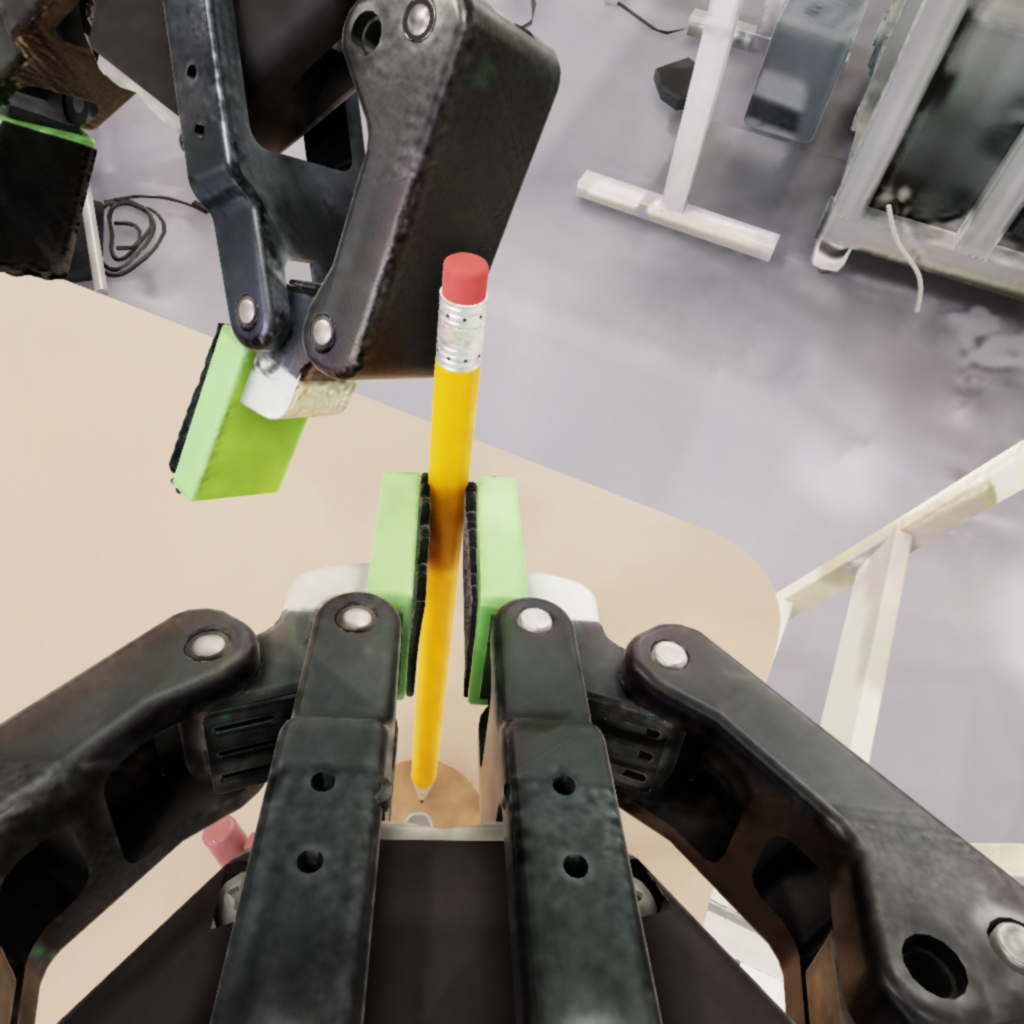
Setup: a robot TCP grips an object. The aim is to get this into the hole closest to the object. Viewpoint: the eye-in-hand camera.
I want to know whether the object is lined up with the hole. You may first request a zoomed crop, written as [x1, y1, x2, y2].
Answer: [370, 750, 480, 860]
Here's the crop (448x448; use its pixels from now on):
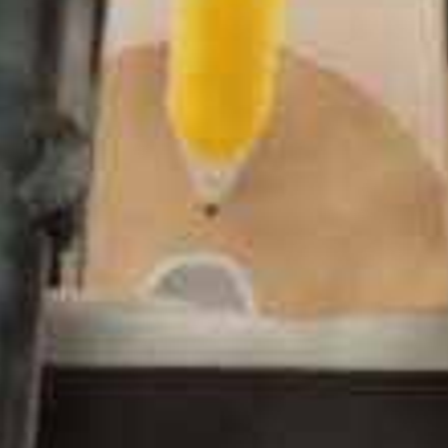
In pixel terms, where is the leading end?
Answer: (210, 212)
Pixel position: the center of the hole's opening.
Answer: (194, 316)
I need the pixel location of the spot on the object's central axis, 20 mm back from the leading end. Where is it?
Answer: (220, 95)
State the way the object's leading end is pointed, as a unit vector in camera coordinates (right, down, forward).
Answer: [-0.12, 0.69, 0.71]
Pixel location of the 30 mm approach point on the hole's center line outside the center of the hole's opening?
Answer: (180, 227)
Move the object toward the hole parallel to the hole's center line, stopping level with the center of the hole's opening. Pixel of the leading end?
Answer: (211, 221)
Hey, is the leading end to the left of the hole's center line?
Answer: no
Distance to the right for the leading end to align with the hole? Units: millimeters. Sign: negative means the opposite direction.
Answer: -0.8
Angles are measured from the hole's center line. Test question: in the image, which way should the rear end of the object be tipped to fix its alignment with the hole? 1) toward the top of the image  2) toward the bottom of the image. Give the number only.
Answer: 2
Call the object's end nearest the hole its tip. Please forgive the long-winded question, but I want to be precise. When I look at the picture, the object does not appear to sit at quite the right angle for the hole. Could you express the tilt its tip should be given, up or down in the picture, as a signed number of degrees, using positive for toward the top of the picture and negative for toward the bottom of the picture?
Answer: +11°
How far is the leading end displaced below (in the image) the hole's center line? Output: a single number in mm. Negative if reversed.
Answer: -7.0
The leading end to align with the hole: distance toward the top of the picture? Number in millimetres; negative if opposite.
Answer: -7.0
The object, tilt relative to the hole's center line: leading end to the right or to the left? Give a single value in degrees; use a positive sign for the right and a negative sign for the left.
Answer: -3
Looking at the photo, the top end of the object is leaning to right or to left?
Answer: right
